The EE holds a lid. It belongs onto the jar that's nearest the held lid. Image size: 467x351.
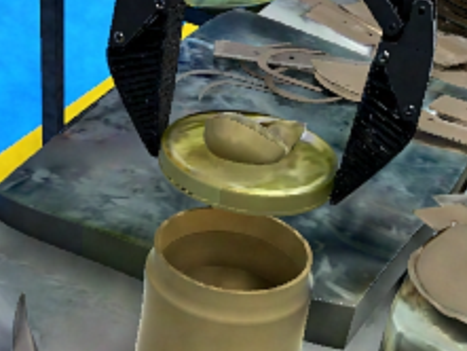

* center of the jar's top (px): (233, 246)
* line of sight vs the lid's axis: 62.2°
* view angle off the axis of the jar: 57.0°
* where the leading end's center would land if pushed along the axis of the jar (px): (235, 247)
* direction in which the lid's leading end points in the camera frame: [-0.14, 0.80, 0.59]
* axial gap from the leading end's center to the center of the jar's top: 44 mm
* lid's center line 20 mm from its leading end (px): (254, 130)
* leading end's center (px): (247, 168)
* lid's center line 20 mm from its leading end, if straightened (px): (253, 130)
